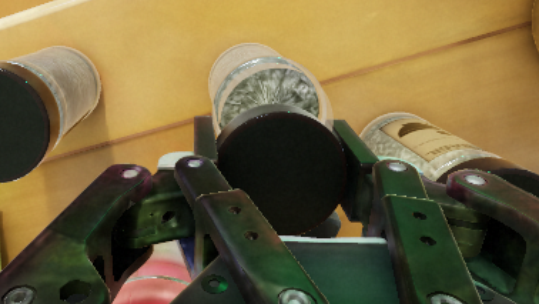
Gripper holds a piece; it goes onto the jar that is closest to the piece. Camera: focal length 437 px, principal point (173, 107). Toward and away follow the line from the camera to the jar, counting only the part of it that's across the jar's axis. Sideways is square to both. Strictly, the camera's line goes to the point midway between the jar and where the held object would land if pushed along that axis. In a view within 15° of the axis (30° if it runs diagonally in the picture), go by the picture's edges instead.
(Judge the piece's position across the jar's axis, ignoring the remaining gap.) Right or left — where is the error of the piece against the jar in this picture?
Left
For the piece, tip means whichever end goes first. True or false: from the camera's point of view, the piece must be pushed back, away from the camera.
False
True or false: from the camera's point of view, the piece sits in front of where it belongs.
False
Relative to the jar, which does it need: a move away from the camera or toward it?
toward
